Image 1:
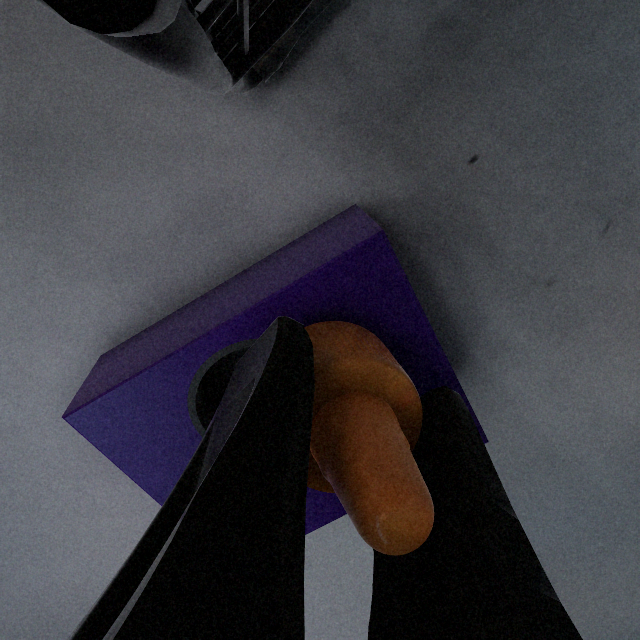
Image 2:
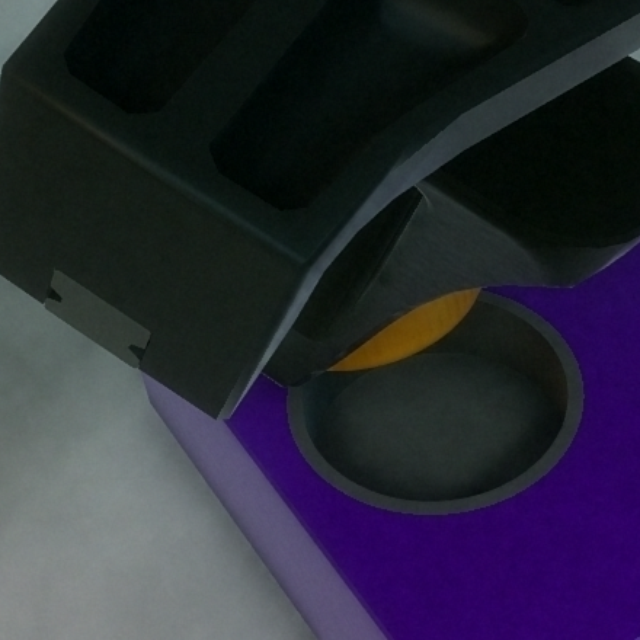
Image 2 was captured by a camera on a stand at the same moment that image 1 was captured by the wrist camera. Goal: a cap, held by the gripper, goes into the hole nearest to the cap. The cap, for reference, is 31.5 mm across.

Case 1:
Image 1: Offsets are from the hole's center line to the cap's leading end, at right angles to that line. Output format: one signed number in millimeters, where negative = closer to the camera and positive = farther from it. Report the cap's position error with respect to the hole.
-5.8
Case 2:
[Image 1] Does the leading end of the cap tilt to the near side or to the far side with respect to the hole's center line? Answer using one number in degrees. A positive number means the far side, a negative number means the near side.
6
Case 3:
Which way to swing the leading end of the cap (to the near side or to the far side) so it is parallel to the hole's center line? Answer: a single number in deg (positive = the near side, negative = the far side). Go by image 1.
6
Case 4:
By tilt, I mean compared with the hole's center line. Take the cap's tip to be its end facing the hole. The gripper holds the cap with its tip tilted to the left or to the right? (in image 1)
The tip is tilted to the left.
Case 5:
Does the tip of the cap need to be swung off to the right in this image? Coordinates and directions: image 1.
Yes.
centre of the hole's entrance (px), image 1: (263, 403)
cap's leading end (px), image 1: (328, 384)
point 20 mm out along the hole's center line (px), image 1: (264, 462)
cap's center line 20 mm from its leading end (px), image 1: (352, 431)
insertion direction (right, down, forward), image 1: [-0.13, -0.43, 0.89]
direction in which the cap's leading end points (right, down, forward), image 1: [-0.21, -0.31, 0.93]
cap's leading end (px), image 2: (363, 283)
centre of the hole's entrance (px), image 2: (432, 392)
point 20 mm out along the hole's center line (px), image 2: (421, 279)
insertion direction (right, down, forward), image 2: [0.16, 0.71, 0.68]
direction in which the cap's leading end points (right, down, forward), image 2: [0.27, 0.75, 0.60]
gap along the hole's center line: 4.4 mm
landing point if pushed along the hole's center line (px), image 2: (366, 307)
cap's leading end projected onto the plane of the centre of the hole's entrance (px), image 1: (325, 373)
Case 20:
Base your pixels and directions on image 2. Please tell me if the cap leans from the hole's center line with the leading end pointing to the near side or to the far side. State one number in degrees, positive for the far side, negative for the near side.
-5
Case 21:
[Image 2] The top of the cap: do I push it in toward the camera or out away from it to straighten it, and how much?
In toward the camera, 5 degrees
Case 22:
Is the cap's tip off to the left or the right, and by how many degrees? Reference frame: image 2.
The right, 7°
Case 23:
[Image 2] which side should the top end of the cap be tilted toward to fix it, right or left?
right
